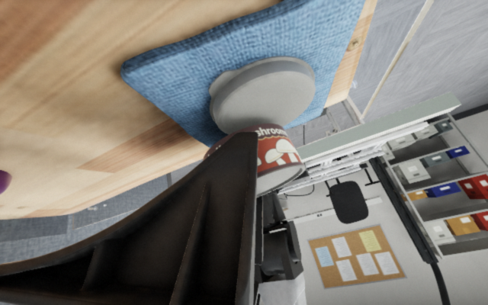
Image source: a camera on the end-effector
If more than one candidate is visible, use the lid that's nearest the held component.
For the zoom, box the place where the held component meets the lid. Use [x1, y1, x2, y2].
[150, 50, 340, 240]
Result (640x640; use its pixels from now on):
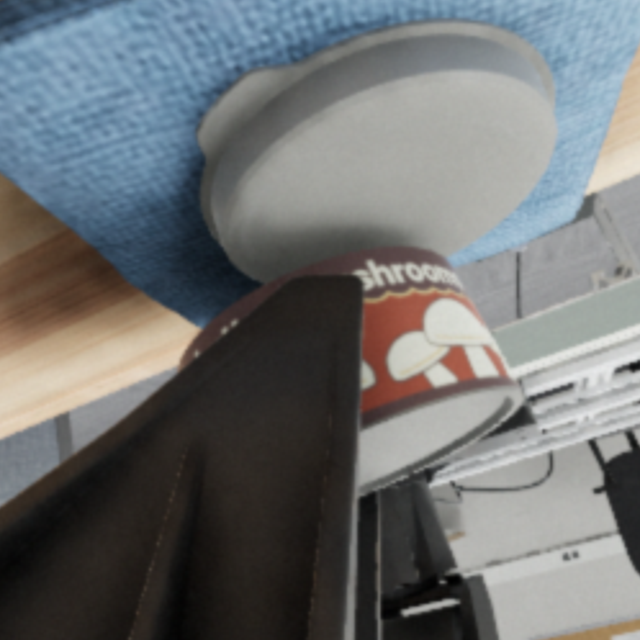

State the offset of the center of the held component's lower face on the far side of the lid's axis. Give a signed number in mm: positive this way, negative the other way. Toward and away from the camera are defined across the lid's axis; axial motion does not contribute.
+26.4

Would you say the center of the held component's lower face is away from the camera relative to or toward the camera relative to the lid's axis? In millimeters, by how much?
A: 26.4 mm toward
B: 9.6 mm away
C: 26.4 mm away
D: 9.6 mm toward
C

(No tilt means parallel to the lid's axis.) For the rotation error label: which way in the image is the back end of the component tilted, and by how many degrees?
Right, 7°

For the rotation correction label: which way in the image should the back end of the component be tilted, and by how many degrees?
Left, 7°

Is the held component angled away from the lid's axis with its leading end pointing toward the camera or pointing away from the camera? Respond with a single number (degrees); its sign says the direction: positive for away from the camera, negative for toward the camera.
+2

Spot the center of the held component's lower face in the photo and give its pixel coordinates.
x=321, y=339

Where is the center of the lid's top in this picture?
x=389, y=211

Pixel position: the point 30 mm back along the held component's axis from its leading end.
x=374, y=464

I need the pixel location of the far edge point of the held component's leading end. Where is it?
x=343, y=380

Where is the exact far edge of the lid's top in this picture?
x=398, y=280

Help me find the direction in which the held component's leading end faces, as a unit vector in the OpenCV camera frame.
[-0.36, -0.85, 0.39]

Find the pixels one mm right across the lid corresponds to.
5.5

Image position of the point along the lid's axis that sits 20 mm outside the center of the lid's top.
x=423, y=306

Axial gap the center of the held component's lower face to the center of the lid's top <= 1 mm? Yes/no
no

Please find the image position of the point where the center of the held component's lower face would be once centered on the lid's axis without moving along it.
x=406, y=258

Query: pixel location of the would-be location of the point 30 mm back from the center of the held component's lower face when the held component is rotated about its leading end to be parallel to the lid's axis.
x=358, y=470

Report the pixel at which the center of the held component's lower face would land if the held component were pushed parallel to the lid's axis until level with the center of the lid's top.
x=309, y=299
